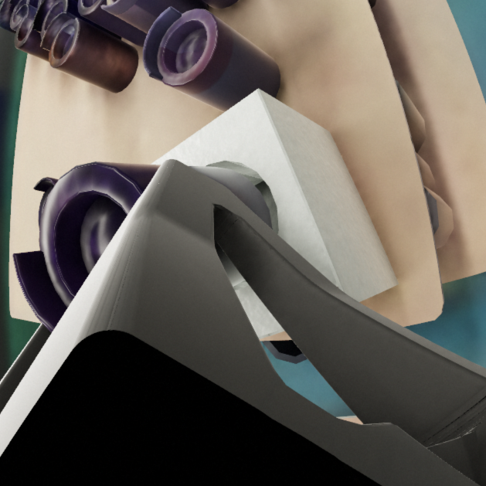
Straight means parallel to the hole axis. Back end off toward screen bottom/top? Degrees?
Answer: Toward screen bottom, 9°
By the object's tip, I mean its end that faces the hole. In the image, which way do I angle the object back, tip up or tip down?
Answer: Tip down
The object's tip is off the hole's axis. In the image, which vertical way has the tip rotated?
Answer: Up
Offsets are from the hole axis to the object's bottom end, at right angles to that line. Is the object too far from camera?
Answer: No
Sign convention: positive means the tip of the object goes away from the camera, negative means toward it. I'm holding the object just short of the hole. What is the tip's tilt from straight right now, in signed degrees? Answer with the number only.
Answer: 10
